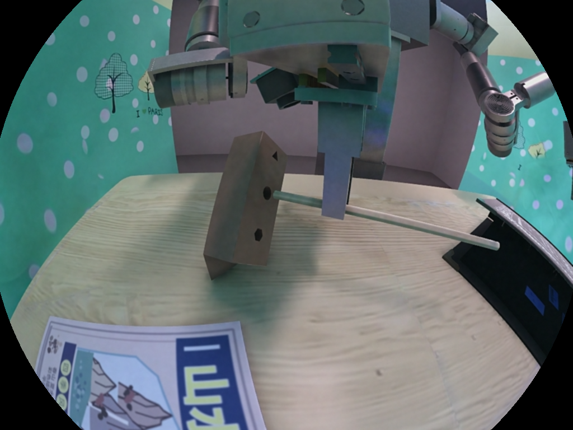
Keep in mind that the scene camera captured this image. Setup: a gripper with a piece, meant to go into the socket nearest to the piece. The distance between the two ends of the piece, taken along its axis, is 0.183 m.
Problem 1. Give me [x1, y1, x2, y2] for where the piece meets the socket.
[240, 140, 340, 240]
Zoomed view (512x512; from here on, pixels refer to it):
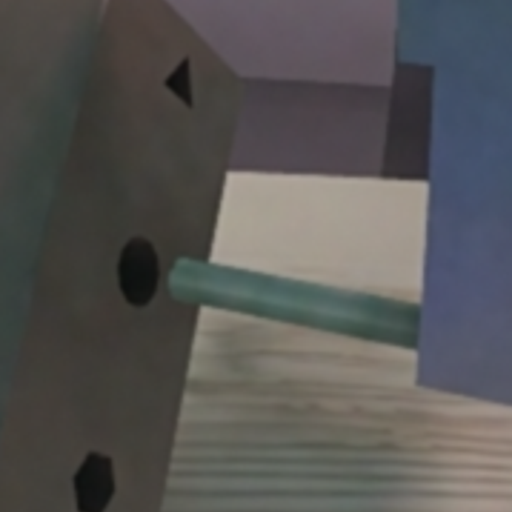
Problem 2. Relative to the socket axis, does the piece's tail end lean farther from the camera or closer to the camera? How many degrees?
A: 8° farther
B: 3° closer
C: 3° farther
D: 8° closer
A
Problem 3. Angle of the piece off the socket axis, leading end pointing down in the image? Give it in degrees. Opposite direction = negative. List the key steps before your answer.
Leading end at (175, 278)
30 mm back along its center line: (366, 316)
If it were straight, that would be at (360, 280)
The difference has a component of 37.3 px down in the image
At about 7.25 px/mm, that's 37.3 / 7.25 = 5.1 mm
Its tail end leans asin(5.1 / 30) = 10° that way, so its leading end points up in the image
So: -10
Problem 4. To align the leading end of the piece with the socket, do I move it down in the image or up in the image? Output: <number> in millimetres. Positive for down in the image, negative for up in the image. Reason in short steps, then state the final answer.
Leading end at (175, 278), socket at (139, 271)
Gap along the axis ≈ 7.8 mm
Pushed straight in, it lands at (132, 277)
Its miss has a component of 6.2 px down in the image
Scale that way ≈ 6.47 px/mm
Offset = 6.2 / 6.47 = 1.0 mm
So: -1.0
